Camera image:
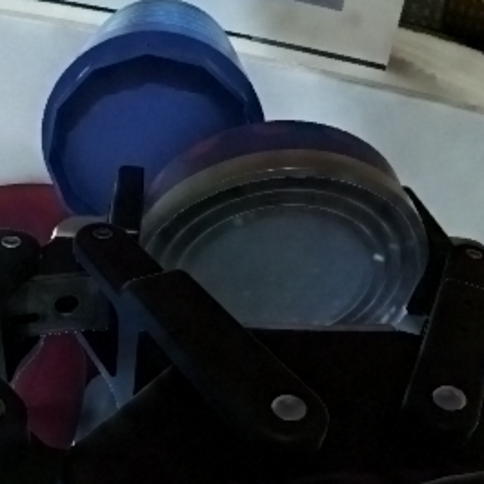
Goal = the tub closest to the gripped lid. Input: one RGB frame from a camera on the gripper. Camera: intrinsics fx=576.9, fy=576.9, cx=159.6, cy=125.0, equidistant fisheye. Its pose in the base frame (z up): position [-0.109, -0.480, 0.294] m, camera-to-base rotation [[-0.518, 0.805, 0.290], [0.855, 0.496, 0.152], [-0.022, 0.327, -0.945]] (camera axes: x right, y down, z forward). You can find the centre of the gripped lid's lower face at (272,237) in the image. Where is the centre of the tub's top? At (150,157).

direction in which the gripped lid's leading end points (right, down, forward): [0.05, -0.53, 0.85]
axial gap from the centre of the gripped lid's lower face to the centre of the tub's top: 28.4 mm
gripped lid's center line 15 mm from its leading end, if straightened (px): (281,267)
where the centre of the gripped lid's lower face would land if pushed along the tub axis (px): (258,191)
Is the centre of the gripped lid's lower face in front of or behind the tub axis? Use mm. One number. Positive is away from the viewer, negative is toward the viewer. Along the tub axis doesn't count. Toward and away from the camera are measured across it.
15.9
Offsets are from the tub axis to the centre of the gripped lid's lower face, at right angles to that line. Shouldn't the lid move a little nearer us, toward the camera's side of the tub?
Yes
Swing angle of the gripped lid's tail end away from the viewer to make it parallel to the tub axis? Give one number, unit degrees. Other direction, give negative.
-13
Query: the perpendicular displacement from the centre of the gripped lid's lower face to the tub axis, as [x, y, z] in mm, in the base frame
[7.7, -34.4, 0.0]
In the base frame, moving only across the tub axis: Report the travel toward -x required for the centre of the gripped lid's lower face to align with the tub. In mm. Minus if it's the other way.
-7.7
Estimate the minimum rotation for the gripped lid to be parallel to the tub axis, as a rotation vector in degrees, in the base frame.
[6, -12, 0]
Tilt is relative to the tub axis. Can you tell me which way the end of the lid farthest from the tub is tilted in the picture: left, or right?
Left
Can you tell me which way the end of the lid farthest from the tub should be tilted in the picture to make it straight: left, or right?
Right
